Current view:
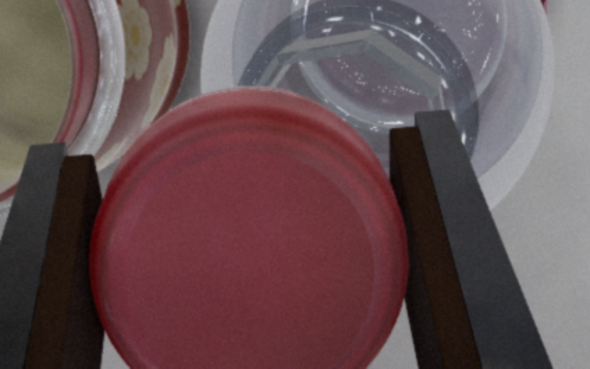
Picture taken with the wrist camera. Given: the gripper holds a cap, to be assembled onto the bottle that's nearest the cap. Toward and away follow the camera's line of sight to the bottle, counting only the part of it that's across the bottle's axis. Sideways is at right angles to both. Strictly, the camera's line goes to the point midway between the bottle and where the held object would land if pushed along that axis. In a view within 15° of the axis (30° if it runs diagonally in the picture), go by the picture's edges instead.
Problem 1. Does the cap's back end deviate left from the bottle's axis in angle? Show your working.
Leading end at (250, 224)
10 mm back along its center line: (249, 250)
If it were straight, that would be at (233, 250)
The difference has a component of 14.2 px right
At about 9.67 px/mm, that's 14.2 / 9.67 = 1.5 mm
Its back end leans asin(1.5 / 10) = 9° that way, so its leading end points left
Answer: no
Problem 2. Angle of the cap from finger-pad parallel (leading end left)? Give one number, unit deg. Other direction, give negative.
0
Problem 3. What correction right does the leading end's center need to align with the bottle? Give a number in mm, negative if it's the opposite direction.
+4.7
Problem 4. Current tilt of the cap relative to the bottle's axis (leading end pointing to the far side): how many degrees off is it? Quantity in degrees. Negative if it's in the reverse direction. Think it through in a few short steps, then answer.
Leading end at (250, 224)
10 mm back along its center line: (249, 250)
If it were straight, that would be at (233, 250)
The difference has a component of 8.1 px to the near side
At about 9.28 px/mm, that's 8.1 / 9.28 = 0.9 mm
Its back end leans asin(0.9 / 10) = 5° that way, so its leading end points to the far side
Answer: +5
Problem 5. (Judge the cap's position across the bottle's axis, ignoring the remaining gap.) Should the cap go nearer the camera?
Yes
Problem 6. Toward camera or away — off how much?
11.0 mm away from the camera.
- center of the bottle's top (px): (339, 153)
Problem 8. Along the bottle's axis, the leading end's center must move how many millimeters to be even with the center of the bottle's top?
Unclear from nearly end-on: roughly 0 to 14 mm. A look from the side would help.
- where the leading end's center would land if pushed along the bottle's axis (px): (259, 211)
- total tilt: 10°
